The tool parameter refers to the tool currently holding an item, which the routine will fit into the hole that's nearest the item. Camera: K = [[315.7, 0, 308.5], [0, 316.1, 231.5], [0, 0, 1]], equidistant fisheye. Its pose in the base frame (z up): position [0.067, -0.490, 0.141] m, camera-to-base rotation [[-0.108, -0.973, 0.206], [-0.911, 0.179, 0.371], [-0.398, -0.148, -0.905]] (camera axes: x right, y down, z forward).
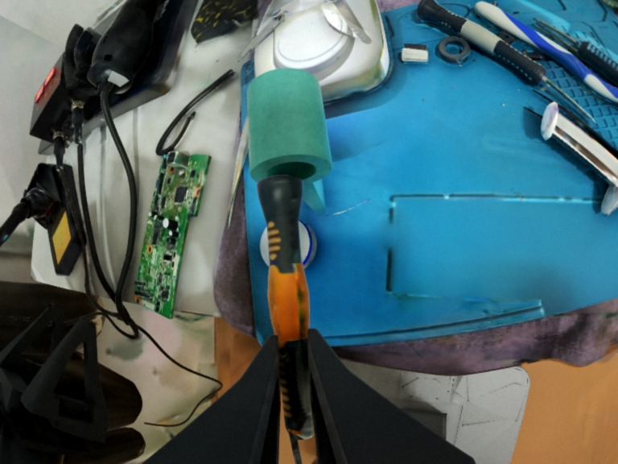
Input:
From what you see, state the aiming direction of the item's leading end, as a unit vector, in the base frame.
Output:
[1.00, -0.04, 0.04]
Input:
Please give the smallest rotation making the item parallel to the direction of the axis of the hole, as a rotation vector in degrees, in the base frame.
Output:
[0, 2, 2]
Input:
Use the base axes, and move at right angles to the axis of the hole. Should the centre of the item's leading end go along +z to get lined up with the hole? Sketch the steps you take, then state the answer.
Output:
Move right ≈ 5.0 mm, along [0.00, -0.90, -0.43]
Move farther from the camera ≈ 5.5 mm, along [0.00, 0.43, -0.90]
z: 5.0 × -0.43 + 5.5 × -0.9 = -7.1 mm
Answer: No
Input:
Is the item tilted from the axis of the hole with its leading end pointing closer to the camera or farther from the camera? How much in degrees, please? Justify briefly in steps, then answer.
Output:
If it were straight, the item would be seen about 68° from end-on
It's seen about 71° from end-on
Its back end leans 71 - 68 = 3° farther from the camera, so its leading end points closer to the camera
Answer: Closer, 3°
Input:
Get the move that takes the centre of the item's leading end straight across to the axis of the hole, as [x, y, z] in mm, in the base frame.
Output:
[0.0, -2.2, -7.1]
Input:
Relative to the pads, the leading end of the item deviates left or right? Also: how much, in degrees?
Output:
Left, 3°
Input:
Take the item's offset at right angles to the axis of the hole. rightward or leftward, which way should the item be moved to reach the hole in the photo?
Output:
rightward
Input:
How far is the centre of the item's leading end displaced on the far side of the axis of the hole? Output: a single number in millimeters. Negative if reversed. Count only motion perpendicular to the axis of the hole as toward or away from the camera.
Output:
-5.5
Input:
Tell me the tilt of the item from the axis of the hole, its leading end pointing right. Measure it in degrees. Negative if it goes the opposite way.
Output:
1
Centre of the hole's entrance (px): (291, 172)
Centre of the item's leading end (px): (279, 179)
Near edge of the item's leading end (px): (278, 172)
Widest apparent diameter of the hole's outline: 51 px
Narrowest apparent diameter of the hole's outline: 20 px
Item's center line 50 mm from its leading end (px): (289, 308)
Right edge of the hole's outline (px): (316, 170)
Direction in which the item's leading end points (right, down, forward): [-0.09, -0.98, 0.16]
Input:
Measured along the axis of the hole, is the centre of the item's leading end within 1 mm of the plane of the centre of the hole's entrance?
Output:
No
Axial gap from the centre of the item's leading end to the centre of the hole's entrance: 4.6 mm
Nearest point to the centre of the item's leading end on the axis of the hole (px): (292, 182)
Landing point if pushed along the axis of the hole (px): (278, 168)
